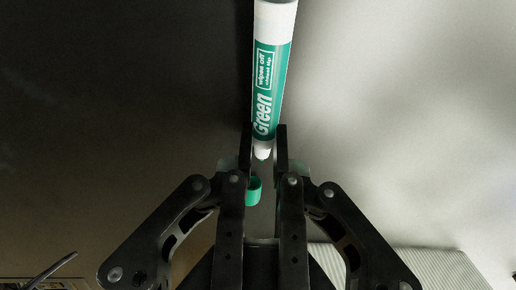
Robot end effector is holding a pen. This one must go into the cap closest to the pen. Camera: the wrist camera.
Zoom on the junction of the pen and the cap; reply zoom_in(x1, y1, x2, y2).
zoom_in(230, 90, 340, 200)
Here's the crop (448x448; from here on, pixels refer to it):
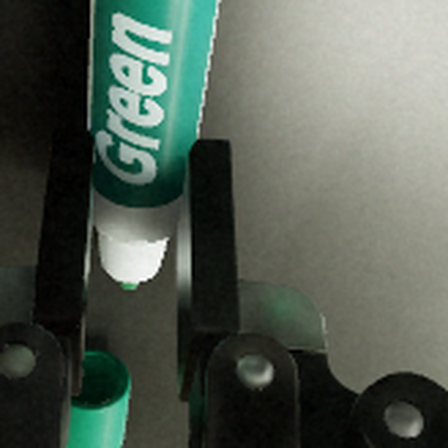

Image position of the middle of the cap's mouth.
(91, 378)

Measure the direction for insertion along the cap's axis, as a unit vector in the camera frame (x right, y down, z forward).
[-0.06, 0.71, 0.70]

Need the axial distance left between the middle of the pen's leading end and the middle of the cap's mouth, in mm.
27 mm

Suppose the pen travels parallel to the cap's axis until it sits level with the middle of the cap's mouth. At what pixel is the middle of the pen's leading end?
(119, 368)

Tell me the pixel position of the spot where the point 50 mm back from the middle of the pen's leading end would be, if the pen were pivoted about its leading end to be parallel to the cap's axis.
(152, 66)

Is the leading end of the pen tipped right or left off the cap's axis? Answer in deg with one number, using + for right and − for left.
1

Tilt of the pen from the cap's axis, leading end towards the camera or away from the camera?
Away

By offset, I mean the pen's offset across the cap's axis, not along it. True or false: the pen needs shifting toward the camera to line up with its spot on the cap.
True

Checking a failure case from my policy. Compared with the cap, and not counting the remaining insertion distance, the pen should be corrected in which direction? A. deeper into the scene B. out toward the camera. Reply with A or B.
B
